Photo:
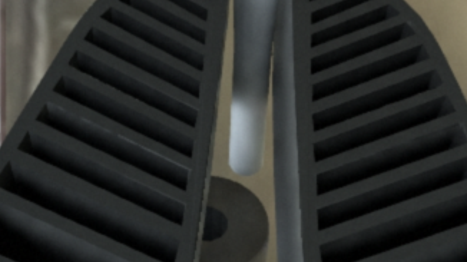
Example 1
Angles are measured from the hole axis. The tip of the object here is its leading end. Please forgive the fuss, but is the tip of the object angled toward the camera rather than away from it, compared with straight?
No

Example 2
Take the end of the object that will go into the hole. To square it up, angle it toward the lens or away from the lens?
Toward the lens

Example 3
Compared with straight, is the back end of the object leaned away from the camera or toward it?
Toward the camera

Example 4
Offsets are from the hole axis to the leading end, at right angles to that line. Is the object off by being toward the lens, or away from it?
Away from the lens, 8 mm.

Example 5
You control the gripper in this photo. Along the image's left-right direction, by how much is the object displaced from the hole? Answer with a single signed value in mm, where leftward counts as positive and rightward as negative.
-5 mm
